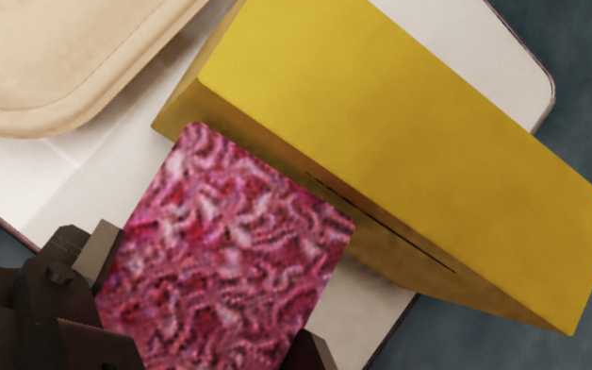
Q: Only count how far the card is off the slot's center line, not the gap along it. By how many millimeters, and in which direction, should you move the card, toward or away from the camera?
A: 9.8 mm away from the camera

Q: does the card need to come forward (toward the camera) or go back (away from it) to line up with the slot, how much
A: back, 9.8 mm

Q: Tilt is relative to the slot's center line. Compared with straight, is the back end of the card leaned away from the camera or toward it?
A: Away from the camera

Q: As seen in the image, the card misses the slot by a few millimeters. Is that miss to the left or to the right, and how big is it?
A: To the left, 33.4 mm

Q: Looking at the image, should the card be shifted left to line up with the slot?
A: No

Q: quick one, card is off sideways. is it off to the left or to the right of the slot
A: to the left
